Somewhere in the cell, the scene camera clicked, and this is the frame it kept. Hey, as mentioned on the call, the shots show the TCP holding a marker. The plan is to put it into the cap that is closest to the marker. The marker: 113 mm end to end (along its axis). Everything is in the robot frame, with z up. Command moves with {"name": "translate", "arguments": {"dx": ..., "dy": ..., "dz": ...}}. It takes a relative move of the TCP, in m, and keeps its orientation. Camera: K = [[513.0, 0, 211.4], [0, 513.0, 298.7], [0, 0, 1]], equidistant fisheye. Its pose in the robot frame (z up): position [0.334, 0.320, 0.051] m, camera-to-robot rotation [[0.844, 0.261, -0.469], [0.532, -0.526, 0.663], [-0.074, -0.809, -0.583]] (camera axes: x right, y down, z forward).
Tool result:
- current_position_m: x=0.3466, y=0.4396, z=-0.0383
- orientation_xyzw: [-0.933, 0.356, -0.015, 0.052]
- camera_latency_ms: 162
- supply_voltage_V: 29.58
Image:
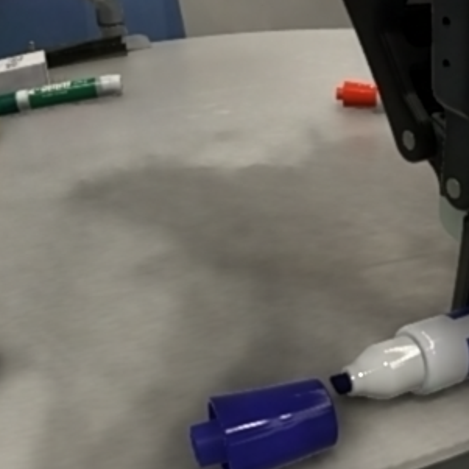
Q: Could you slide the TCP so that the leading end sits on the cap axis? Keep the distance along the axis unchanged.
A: {"name": "translate", "arguments": {"dx": 0.0048, "dy": -0.0044, "dz": -0.0003}}
